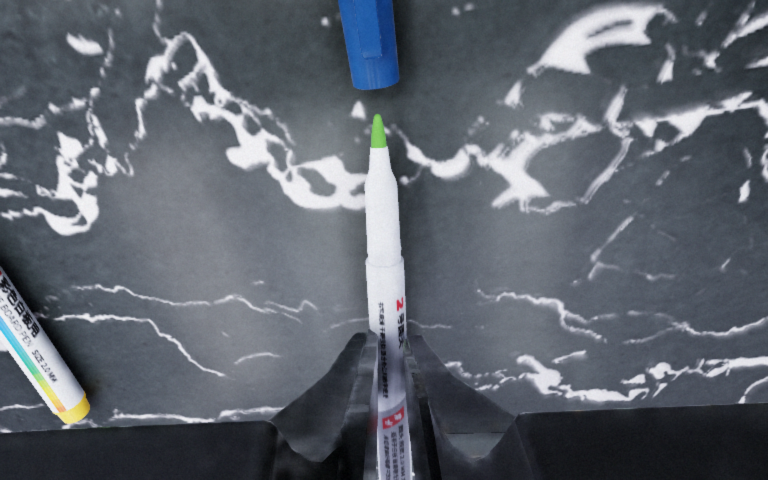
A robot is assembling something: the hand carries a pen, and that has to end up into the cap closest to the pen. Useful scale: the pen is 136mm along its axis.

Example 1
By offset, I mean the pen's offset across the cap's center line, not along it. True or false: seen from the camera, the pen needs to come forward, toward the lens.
False
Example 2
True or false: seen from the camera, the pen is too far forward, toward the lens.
True
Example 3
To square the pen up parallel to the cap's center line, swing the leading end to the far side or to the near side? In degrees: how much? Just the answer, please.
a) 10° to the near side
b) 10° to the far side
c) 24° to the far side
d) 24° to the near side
a
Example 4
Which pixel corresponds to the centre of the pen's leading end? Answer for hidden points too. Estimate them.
(377, 113)
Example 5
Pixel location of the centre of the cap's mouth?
(376, 82)
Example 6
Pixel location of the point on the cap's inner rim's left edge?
(356, 85)
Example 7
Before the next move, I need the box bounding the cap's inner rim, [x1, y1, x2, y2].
[356, 76, 396, 88]
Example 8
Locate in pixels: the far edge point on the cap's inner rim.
(375, 76)
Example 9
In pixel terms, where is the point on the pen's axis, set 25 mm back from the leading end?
(382, 215)
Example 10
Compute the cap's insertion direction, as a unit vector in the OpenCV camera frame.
[-0.13, -0.83, -0.54]
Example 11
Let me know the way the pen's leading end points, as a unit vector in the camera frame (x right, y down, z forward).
[-0.05, -0.92, -0.38]
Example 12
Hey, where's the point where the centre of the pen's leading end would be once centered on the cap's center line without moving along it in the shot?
(379, 108)
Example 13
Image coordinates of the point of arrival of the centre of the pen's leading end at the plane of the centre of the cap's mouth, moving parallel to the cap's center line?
(373, 87)
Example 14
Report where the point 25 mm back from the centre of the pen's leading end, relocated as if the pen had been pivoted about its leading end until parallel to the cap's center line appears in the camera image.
(390, 207)
